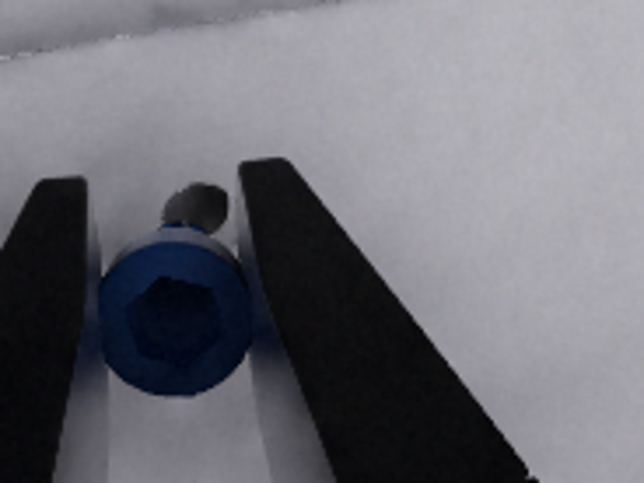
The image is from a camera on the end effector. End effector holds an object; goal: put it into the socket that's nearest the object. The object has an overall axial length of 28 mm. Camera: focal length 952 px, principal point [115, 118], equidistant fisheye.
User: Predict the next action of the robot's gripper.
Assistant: Tilt the object's tail end 4° to the right, pivoting on its leading end. Move the object 2.7 mm to the right and 2.7 mm toward the top of the picture. Then guide it straight in.
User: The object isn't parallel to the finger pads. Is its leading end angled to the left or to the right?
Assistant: Right
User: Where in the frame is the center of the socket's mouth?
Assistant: [201, 222]
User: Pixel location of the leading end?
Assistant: [180, 258]
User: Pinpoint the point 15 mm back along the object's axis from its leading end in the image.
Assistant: [176, 287]
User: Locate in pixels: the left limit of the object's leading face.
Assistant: [141, 258]
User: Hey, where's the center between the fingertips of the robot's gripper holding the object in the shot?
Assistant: [157, 209]
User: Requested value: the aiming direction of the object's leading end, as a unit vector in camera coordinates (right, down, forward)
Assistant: [0.09, -0.03, 1.00]
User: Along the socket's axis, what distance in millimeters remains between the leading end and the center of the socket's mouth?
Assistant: Hard to tell from nearly end-on: roughly 0 to 12 mm. A side view would settle it.
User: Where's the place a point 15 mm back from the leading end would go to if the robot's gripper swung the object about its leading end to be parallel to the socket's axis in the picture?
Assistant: [186, 291]
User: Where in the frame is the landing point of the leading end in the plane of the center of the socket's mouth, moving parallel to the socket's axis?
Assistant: [177, 246]
